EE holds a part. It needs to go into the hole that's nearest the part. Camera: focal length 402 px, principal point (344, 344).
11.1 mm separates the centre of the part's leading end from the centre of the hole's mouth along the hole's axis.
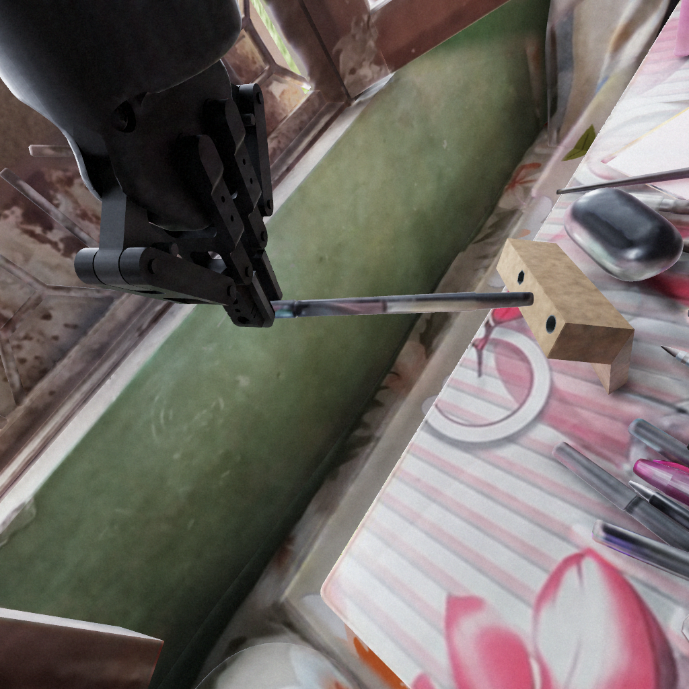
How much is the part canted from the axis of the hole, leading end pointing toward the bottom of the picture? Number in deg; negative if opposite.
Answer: -8
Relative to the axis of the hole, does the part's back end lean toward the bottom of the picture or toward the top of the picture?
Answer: Down
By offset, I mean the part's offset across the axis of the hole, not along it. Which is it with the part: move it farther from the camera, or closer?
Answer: Move it farther from the camera, 1.6 mm.
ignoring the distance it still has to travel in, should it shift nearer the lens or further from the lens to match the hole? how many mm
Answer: further from the lens, 1.6 mm
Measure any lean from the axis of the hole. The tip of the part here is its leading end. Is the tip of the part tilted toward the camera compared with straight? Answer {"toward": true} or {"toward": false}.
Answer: {"toward": true}
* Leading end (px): (533, 298)
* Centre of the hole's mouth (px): (550, 324)
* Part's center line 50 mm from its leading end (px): (424, 303)
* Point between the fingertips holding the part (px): (257, 303)
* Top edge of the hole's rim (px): (552, 315)
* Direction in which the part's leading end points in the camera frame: [0.95, -0.01, -0.30]
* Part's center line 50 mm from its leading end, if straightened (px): (427, 288)
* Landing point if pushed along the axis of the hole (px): (556, 301)
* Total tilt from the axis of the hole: 21°
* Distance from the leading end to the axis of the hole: 11.1 mm
